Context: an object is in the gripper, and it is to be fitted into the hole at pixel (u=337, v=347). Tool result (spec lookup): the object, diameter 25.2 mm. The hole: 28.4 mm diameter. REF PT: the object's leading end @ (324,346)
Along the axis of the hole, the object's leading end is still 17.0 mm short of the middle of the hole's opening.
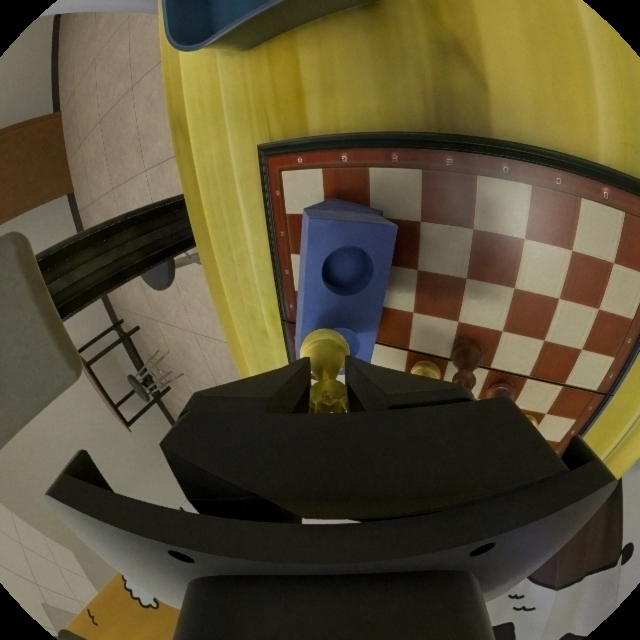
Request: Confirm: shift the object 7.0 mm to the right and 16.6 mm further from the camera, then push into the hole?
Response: Not yet. Tilt the object's tail end 6 degrees to the right, pivoting on its leading end. Then make that move, and guide it straight in.
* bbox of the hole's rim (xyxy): [314, 327, 360, 365]
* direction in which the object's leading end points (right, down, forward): [-0.04, -0.54, 0.84]
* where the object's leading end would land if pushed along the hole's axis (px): (319,329)
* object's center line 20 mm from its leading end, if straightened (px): (330,370)
